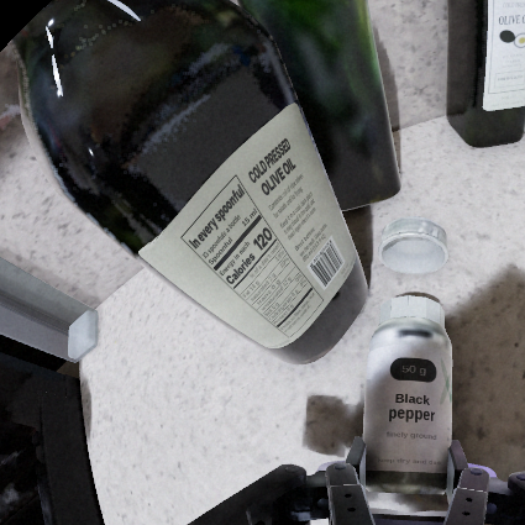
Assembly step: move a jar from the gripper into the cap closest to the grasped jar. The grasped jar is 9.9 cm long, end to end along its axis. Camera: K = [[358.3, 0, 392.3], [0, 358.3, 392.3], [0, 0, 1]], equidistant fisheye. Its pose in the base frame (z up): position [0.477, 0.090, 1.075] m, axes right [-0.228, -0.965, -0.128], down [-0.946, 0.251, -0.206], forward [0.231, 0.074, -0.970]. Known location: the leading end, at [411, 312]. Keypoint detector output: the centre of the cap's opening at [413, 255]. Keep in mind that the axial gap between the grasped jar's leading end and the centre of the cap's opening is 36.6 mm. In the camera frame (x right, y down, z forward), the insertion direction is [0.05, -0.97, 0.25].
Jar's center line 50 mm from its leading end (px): [409, 397]
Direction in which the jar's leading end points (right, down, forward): [0.05, -0.96, 0.26]
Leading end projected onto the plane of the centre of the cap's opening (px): [413, 259]
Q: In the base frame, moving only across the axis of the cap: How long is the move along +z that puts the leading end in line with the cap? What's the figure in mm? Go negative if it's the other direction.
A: 4.5
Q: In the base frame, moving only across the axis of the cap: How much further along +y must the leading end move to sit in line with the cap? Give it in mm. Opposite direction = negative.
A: -0.3
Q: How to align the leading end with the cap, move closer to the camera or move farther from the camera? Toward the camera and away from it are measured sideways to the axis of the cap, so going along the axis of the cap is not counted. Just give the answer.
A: Closer
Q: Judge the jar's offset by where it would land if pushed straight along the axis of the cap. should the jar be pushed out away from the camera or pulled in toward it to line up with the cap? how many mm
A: pulled in toward the camera, 4.5 mm
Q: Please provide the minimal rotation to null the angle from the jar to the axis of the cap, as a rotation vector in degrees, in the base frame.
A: [0, -1, 0]
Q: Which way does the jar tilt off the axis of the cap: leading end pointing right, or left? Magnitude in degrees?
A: 0 degrees
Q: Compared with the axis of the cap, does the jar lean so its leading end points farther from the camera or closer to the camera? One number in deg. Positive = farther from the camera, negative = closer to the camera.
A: 1
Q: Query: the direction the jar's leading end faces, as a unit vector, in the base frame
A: [0.96, -0.27, -0.06]
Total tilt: 1 degree
